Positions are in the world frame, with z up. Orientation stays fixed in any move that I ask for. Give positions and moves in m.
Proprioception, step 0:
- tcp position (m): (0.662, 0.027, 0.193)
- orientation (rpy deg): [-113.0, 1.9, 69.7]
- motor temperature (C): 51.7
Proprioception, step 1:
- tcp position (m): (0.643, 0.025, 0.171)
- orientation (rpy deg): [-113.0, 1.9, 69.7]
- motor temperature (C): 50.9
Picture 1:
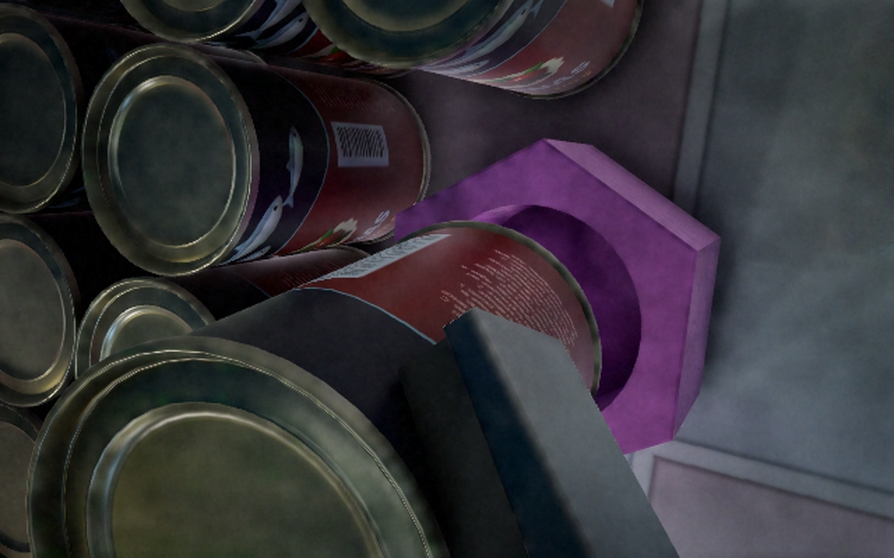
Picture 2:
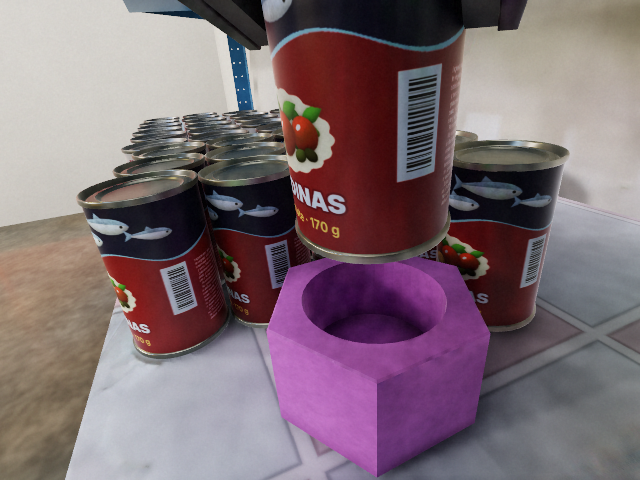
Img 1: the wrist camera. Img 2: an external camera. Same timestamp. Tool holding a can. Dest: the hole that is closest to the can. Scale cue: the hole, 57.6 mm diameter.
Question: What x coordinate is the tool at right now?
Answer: 0.643
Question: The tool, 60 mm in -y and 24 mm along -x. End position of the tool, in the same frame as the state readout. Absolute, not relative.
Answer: (0.619, -0.035, 0.171)
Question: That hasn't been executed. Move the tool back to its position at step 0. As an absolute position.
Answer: (0.662, 0.027, 0.193)
